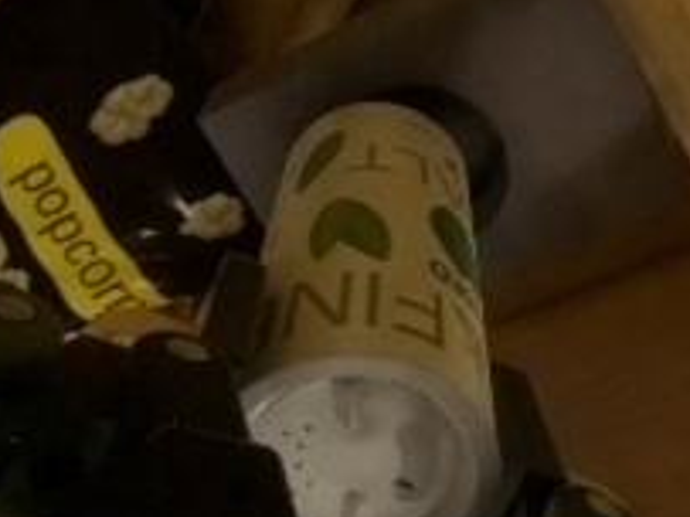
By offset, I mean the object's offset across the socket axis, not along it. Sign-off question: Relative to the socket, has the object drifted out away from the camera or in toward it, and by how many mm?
In toward the camera, 2.5 mm
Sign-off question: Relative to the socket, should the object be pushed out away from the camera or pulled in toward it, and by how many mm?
Out away from the camera, 2.5 mm
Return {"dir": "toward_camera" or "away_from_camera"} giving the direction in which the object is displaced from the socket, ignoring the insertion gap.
{"dir": "toward_camera"}
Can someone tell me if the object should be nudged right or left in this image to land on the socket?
It should be nudged right.
